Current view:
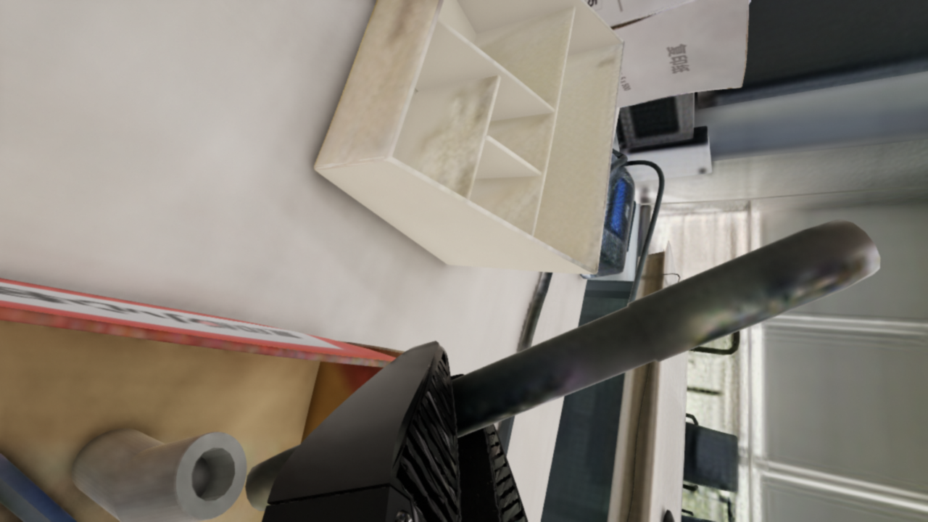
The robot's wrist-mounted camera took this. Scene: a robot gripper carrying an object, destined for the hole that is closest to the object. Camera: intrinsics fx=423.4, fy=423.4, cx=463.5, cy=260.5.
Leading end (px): x=259, y=488
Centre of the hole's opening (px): x=214, y=473
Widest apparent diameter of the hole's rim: 55 px
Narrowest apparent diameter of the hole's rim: 41 px
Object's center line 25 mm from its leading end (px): x=326, y=460
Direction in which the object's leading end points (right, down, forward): [-0.89, 0.42, 0.18]
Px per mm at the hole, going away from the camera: 2.8
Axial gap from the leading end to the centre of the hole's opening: 19.6 mm
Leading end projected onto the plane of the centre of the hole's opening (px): x=212, y=497
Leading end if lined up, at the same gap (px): x=260, y=463
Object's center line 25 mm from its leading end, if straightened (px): x=325, y=475
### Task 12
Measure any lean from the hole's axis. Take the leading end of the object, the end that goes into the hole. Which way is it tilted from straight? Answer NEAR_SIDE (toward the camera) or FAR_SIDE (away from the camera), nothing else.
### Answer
NEAR_SIDE
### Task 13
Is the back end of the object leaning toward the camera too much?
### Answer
No
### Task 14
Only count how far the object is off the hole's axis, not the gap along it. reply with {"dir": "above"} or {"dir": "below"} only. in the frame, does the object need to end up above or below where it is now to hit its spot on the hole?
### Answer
{"dir": "above"}
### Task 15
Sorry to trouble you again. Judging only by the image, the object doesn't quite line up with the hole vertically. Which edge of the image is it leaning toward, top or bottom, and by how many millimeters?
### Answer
Bottom, 6.8 mm
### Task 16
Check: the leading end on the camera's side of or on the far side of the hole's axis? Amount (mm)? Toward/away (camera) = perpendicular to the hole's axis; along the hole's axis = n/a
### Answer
0.5 mm to the camera's side
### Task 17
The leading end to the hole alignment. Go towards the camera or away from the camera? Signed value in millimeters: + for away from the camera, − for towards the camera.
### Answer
0.5
